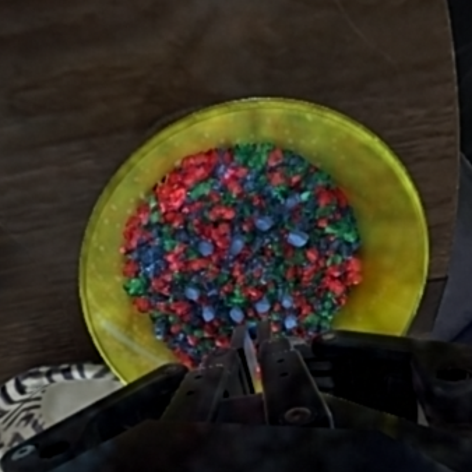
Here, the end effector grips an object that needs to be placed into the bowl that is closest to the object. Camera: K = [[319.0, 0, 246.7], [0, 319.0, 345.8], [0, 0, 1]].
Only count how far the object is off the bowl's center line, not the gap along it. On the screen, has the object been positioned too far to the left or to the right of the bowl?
It has been positioned too far to the left.

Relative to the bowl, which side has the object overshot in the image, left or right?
Left

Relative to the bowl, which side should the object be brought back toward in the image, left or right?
Right

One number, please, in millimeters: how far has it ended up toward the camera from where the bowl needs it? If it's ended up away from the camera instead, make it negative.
-1.5 mm
